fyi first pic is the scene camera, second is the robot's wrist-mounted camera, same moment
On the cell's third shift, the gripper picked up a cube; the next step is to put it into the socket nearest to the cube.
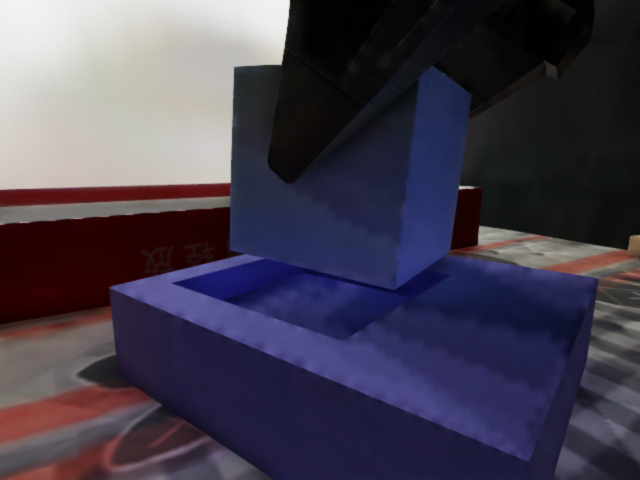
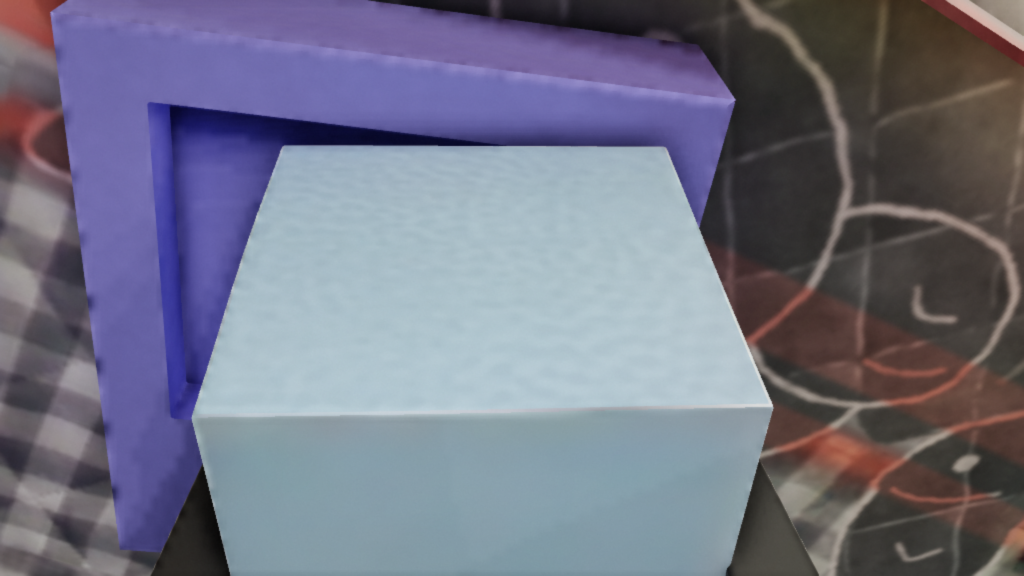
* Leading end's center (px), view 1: [346, 251]
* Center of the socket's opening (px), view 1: [316, 279]
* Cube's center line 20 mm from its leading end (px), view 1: [351, 197]
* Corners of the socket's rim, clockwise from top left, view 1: [170, 283], [303, 248], [451, 275], [342, 341]
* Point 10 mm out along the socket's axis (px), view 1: [316, 248]
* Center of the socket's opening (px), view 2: [343, 295]
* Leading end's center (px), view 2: [475, 302]
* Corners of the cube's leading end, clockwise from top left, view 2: [281, 144], [667, 144], [627, 425], [319, 430]
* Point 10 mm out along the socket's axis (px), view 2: [336, 327]
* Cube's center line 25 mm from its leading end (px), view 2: [478, 401]
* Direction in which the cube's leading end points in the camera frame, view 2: [-0.05, -0.58, 0.81]
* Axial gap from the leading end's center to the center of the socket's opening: 4.1 mm
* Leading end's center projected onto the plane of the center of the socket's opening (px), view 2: [475, 289]
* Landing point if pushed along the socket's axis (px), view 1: [346, 262]

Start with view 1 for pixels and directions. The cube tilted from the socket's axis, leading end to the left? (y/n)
Yes

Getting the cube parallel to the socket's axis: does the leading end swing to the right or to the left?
Right

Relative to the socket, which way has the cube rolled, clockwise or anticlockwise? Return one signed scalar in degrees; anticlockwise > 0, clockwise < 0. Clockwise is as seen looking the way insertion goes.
7

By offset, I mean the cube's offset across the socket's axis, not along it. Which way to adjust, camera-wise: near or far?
Near.

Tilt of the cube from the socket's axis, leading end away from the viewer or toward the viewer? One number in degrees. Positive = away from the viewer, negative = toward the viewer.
1

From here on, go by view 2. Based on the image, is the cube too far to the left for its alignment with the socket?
No

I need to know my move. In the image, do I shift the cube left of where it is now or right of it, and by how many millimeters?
Left of it, 22.9 mm
